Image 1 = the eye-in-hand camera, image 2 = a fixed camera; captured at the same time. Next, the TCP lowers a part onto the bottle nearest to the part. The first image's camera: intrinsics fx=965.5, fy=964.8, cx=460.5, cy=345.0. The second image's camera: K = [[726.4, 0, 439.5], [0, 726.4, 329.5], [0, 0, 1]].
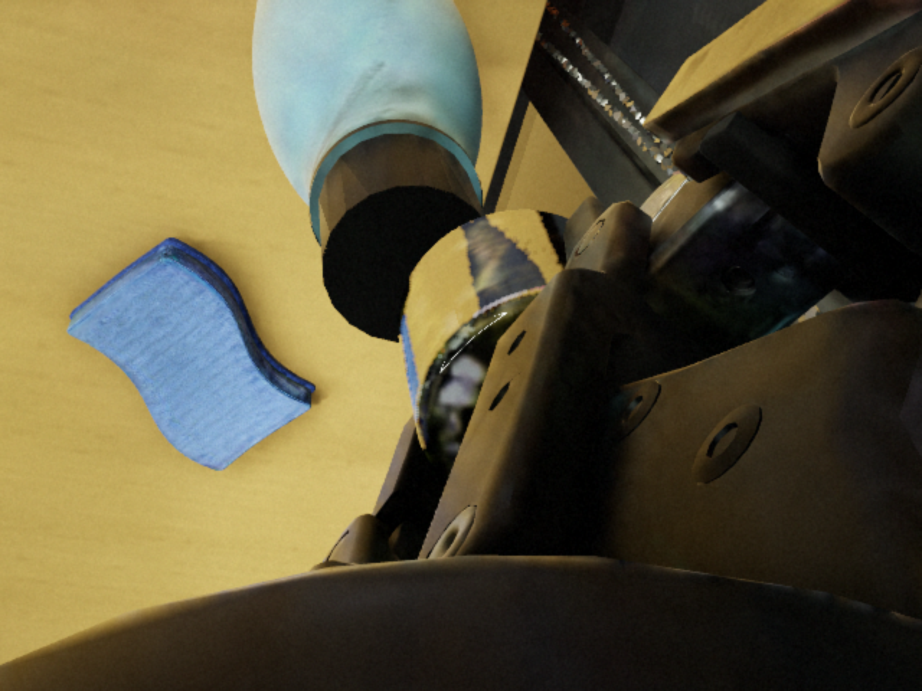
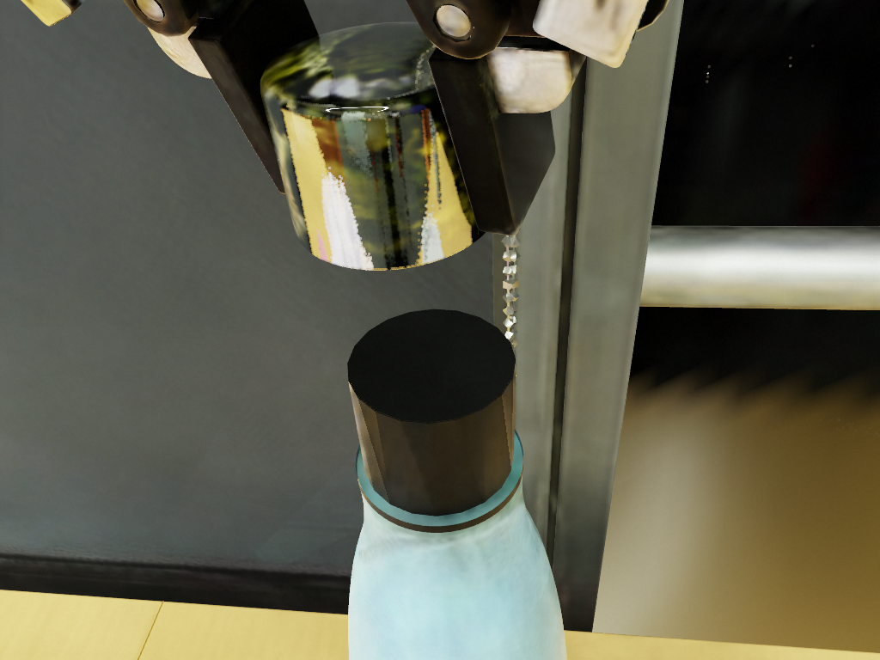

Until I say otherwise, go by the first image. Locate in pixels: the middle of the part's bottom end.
(512,316)
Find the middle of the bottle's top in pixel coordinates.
(410,267)
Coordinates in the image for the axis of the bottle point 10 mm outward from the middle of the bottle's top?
(416,292)
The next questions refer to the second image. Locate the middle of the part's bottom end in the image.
(396,213)
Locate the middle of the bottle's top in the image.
(430,360)
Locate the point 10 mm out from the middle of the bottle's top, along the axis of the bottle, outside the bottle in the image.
(427,321)
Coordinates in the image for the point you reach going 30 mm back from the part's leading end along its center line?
(375,56)
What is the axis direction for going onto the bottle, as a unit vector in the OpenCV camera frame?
[0.06, 0.77, 0.64]
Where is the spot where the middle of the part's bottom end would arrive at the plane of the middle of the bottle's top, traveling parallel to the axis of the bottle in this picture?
(408,317)
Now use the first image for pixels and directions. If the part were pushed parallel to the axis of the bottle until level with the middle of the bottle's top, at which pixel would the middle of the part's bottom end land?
(486,250)
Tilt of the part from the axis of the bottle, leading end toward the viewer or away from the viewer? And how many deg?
Away, 1 degree
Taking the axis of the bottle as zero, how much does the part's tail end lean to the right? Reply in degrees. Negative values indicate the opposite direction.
0
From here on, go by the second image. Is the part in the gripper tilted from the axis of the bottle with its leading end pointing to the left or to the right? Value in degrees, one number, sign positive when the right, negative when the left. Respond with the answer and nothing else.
+1
